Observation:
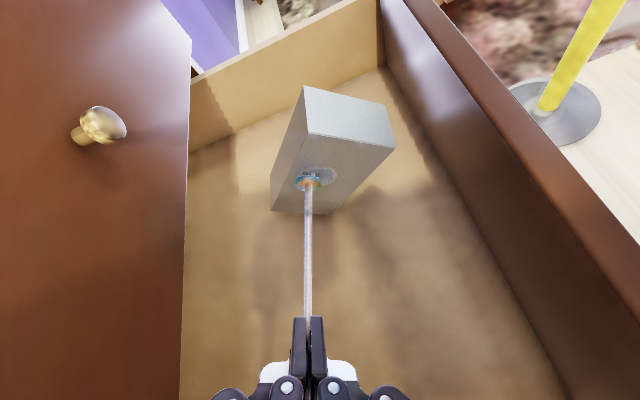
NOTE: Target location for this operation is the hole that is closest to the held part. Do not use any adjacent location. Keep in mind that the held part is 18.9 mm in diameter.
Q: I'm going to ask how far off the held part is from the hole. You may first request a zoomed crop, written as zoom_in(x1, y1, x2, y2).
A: zoom_in(260, 120, 430, 290)
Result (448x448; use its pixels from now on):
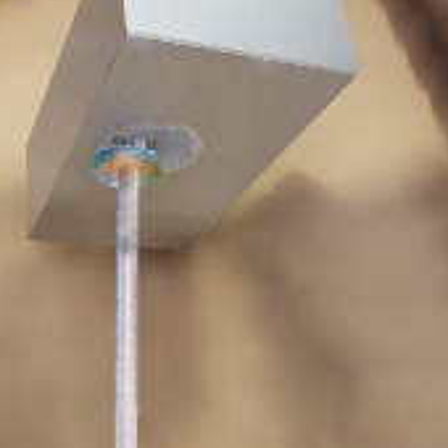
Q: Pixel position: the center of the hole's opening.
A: [149, 151]
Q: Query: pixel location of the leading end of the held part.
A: [127, 164]
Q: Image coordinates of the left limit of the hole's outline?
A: [103, 155]
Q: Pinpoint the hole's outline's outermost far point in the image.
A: [151, 173]
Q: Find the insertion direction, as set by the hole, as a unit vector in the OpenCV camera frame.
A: [-0.10, -0.89, 0.44]
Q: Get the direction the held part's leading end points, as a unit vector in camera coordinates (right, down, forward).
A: [-0.01, -0.88, 0.47]
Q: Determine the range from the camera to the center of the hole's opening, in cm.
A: 18.1 cm
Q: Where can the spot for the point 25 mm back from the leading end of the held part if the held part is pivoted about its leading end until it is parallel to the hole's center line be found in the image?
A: [136, 252]
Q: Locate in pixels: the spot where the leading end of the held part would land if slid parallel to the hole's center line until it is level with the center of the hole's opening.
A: [126, 153]
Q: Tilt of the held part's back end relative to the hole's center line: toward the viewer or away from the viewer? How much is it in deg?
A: 2° toward
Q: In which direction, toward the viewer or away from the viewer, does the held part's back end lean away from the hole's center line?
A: toward
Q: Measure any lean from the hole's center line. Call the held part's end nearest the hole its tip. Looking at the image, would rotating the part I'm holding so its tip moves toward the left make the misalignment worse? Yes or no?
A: No
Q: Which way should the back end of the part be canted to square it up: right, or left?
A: It should be canted right.
